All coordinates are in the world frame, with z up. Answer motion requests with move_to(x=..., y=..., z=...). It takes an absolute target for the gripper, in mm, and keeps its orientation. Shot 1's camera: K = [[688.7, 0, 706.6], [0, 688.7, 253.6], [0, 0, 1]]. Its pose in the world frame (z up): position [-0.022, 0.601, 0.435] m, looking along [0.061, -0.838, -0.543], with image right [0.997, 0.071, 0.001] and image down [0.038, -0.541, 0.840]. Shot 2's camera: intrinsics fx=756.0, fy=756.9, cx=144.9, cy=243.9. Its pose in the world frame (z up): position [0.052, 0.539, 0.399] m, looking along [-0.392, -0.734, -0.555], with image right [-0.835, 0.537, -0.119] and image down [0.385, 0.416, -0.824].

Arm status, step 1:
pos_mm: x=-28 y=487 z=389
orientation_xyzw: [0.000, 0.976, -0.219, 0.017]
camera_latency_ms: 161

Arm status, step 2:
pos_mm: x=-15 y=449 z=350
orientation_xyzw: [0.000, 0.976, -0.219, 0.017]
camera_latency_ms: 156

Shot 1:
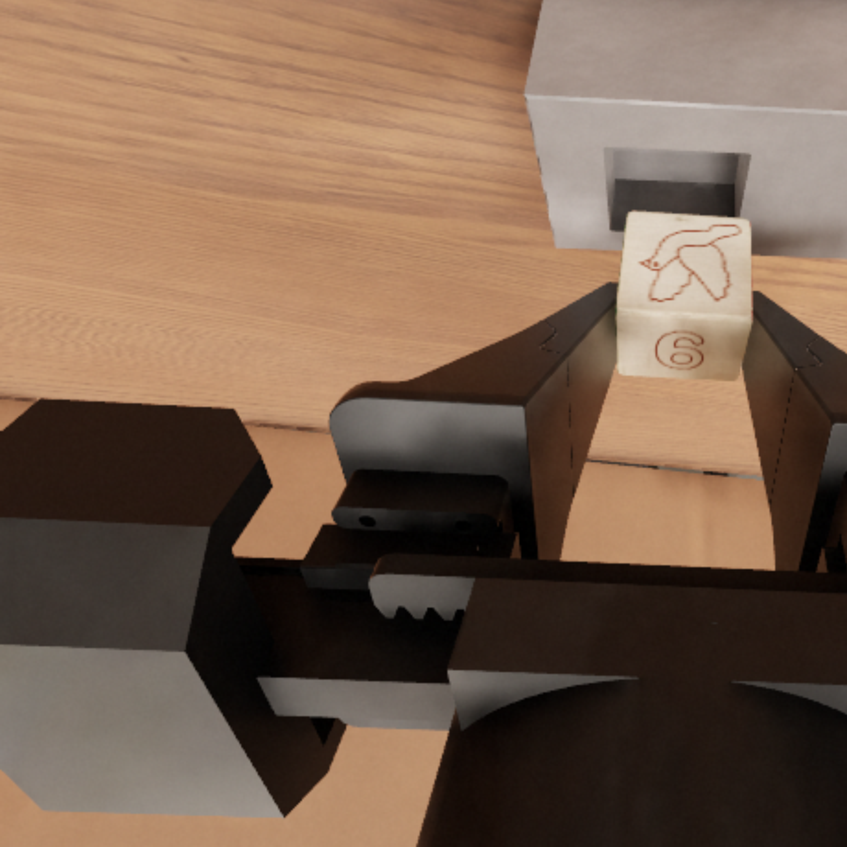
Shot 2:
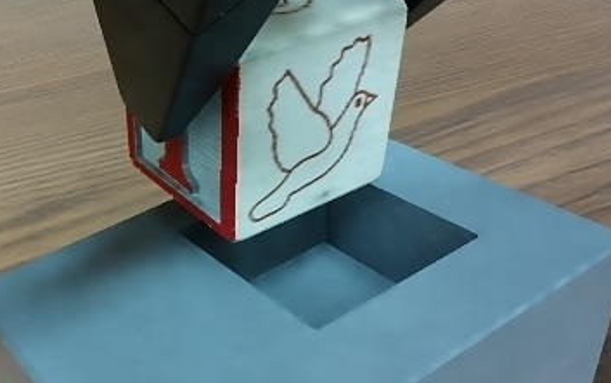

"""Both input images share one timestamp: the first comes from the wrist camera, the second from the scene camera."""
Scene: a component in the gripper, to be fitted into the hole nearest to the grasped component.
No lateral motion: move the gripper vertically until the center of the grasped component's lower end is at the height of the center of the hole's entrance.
move_to(x=-15, y=449, z=343)
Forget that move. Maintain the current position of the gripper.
move_to(x=-15, y=449, z=350)
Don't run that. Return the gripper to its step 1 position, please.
move_to(x=-28, y=487, z=389)
